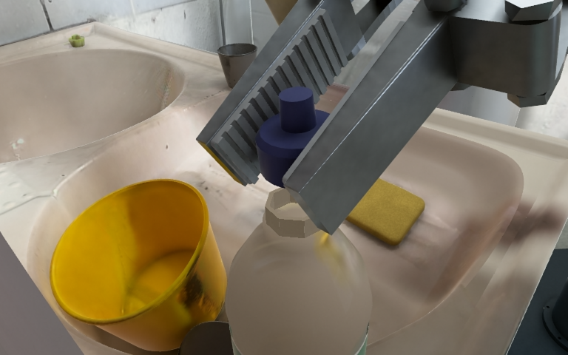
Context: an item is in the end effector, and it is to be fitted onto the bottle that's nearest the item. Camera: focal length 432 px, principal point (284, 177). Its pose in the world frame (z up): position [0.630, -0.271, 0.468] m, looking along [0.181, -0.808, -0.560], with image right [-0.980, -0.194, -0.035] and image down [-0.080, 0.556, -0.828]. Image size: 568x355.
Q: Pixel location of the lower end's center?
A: (302, 163)
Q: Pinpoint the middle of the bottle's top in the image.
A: (295, 200)
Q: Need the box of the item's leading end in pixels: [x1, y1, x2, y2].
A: [260, 140, 345, 189]
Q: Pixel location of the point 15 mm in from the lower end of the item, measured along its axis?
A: (298, 117)
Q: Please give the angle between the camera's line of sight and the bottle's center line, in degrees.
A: 52.8
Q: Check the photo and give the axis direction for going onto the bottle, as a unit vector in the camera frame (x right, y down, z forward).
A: [0.04, 0.83, 0.56]
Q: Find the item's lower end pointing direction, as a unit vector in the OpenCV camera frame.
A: [0.11, 0.80, 0.58]
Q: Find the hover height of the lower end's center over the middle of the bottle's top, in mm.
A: 14.9
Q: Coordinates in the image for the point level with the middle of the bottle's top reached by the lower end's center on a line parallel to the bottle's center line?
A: (303, 203)
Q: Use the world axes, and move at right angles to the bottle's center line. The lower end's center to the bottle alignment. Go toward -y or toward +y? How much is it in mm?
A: 1.1 mm -y
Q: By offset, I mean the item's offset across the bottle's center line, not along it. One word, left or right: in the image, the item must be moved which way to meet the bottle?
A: left
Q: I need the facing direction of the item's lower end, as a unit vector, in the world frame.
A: [-0.06, -0.05, -1.00]
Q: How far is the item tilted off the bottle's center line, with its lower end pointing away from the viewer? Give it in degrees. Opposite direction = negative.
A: 1.9
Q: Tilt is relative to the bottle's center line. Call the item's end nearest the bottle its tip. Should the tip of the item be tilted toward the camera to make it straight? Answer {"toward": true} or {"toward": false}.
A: {"toward": true}
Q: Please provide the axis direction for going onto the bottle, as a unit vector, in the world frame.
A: [0.00, 0.00, -1.00]
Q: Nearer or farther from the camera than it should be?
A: nearer
